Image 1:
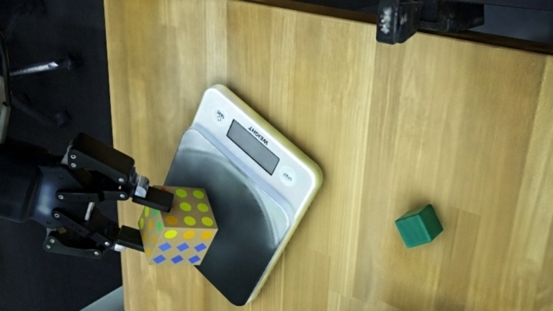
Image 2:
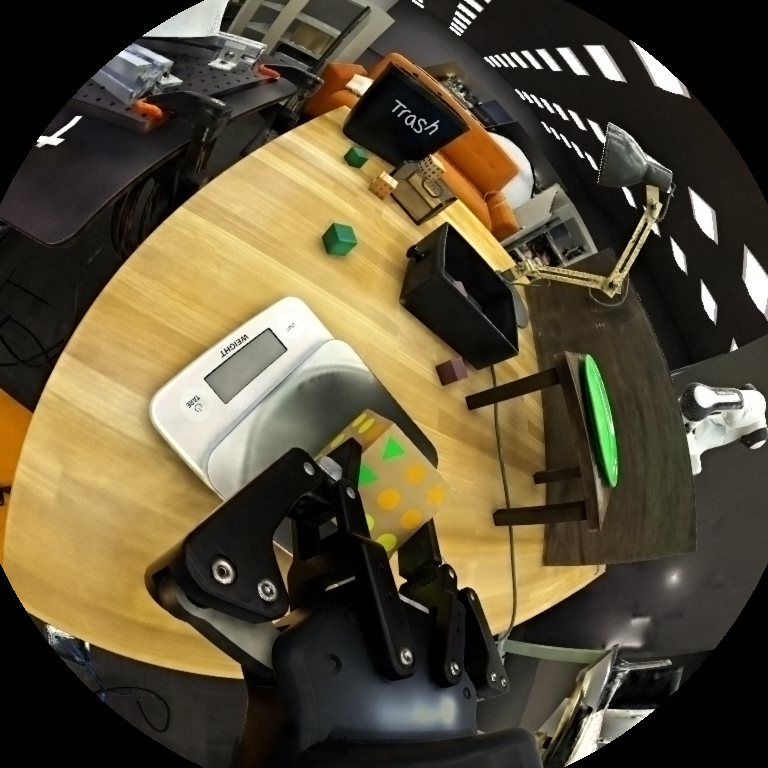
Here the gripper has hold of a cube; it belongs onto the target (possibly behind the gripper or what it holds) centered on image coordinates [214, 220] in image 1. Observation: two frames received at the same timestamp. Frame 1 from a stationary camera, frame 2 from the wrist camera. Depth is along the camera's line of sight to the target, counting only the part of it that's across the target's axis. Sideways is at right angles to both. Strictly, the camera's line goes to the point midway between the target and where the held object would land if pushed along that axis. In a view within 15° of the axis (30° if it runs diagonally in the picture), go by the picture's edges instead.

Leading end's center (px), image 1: [202, 226]
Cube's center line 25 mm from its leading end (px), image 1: [179, 225]
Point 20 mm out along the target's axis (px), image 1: [201, 227]
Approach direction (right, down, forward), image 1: [0.60, -0.30, 0.74]
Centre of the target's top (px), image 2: [349, 465]
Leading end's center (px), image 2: [363, 465]
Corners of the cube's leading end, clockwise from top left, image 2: [304, 466], [366, 408], [417, 463], [361, 517]
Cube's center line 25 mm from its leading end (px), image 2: [373, 478]
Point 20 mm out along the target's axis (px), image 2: [365, 463]
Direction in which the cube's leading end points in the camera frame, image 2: [-0.29, -0.04, 0.96]
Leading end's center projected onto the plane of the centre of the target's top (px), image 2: [350, 467]
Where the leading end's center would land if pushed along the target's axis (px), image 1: [213, 220]
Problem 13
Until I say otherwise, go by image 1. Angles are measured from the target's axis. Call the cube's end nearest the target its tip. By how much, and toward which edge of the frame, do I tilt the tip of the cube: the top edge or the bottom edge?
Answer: 28.0° toward the top edge
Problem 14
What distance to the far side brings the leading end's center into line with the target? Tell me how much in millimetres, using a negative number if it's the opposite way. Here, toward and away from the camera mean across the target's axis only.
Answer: -1
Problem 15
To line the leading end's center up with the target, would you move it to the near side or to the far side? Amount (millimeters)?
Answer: 1 mm to the near side
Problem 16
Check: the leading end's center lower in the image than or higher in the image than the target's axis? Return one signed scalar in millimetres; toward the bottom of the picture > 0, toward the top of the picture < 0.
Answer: 0
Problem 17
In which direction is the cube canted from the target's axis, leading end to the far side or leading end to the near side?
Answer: Near side
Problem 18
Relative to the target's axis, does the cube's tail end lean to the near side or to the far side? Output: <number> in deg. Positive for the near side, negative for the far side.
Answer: -12.7
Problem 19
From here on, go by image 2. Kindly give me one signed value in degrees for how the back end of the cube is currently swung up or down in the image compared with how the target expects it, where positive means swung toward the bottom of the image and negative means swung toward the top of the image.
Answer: +19.3°
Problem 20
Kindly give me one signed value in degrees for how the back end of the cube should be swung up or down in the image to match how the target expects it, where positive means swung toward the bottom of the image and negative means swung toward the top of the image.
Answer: -19.3°
